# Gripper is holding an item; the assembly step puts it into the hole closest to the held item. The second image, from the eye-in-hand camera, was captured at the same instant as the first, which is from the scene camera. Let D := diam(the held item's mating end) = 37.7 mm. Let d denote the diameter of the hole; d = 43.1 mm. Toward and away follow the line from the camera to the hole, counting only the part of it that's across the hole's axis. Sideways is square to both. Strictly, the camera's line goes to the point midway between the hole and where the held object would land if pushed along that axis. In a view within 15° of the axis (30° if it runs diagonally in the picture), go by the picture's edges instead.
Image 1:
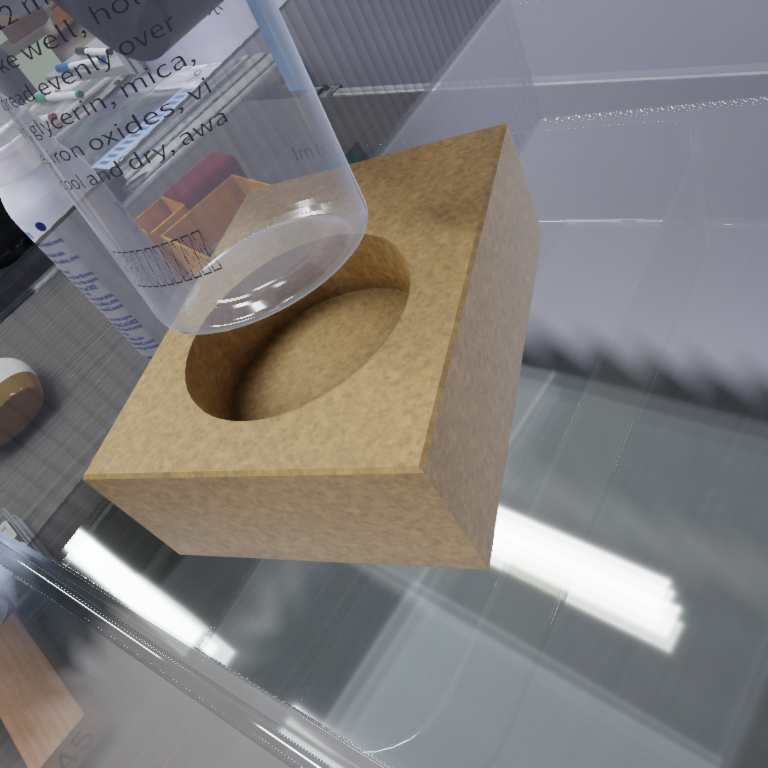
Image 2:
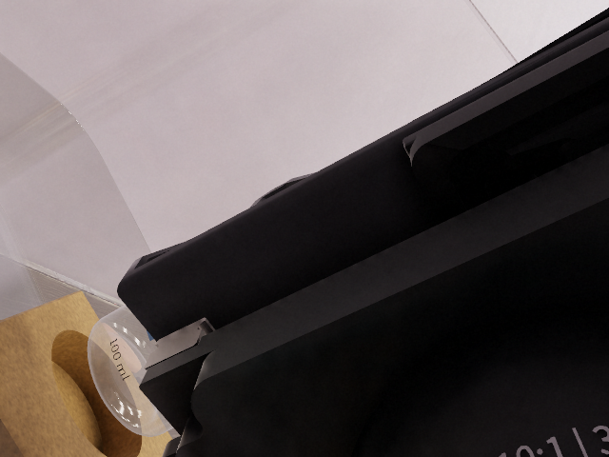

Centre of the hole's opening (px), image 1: x=293, y=318
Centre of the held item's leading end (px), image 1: x=267, y=267
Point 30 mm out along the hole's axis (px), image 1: x=188, y=170
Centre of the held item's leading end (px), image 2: x=126, y=378
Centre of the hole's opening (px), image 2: x=99, y=393
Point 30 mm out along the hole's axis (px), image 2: x=187, y=341
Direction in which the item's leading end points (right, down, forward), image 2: [-0.86, 0.49, 0.13]
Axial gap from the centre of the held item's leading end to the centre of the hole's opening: 0.0099 m
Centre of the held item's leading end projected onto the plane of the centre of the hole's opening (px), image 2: x=97, y=395
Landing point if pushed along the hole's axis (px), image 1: x=297, y=310
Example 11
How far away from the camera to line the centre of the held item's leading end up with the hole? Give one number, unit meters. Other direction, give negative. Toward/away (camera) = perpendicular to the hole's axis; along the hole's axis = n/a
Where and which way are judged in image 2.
0.0019
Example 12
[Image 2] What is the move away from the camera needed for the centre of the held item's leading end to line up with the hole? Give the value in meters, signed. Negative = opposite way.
0.0019
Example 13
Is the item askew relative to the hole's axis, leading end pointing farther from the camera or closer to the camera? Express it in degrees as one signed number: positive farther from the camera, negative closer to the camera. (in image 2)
8
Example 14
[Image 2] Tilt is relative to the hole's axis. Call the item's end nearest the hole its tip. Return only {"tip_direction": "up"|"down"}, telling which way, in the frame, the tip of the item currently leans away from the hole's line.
{"tip_direction": "up"}
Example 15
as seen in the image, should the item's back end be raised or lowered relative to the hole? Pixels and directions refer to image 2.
it should be raised.
